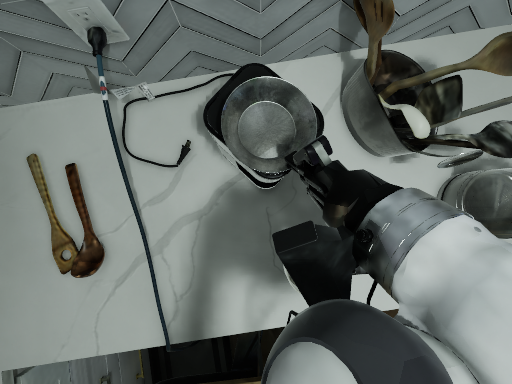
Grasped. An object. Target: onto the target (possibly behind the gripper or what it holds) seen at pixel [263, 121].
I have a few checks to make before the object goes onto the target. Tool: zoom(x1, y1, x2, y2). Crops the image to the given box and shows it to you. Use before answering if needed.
zoom(110, 10, 390, 290)
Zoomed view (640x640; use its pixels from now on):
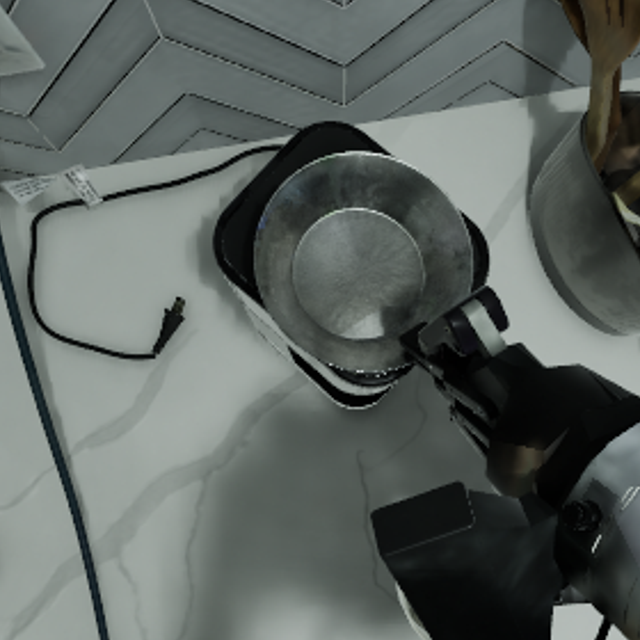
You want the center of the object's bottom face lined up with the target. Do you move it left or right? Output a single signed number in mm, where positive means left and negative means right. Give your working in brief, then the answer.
Lower end at [358, 275], target at [349, 254]
Gap along the axis ≈ 20.8 mm
Pushed straight on, it lands at [357, 283]
Its miss has a component of 9.5 px right
Scale that way ≈ 1.47 px/mm
Offset = 9.5 / 1.47 = 6.5 mm
Final answer: 6.5
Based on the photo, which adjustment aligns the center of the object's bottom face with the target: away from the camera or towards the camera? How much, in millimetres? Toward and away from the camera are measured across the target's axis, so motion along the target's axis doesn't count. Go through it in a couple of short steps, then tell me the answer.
Lower end at [358, 275], target at [349, 254]
Gap along the axis ≈ 20.8 mm
Pushed straight on, it lands at [357, 283]
Its miss has a component of 28.9 px towards the camera
Scale that way ≈ 1.44 px/mm
Offset = 28.9 / 1.44 = 20.1 mm
Final answer: Away, 20.1 mm
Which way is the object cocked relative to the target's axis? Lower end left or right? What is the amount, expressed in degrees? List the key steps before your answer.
Lower end at [358, 275]
30 mm back along its center line: [365, 260]
If it were straight, that would be at [359, 261]
The difference has a component of 5.4 px right
At about 1.66 px/mm, that's 5.4 / 1.66 = 3.3 mm
Its back end leans asin(3.3 / 30) = 6° that way, so its lower end points left
Final answer: Left, 6°
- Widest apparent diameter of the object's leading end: 137 px
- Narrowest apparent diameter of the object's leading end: 131 px
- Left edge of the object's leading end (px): [289, 269]
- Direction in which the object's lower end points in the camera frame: [-0.10, 0.09, 0.99]
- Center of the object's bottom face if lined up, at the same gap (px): [350, 244]
